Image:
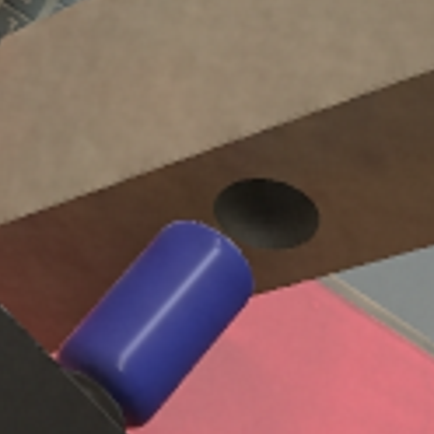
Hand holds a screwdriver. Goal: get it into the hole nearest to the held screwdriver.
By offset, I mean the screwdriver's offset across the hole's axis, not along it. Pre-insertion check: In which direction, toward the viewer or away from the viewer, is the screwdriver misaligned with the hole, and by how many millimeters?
Toward the viewer, 9.8 mm
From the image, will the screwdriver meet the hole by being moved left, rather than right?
No
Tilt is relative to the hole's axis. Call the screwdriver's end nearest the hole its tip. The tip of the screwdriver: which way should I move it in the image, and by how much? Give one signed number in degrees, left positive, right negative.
24°
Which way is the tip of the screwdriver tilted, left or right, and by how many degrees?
Right, 24 degrees
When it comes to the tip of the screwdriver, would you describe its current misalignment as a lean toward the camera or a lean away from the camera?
Toward
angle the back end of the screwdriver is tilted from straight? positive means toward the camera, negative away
-5°
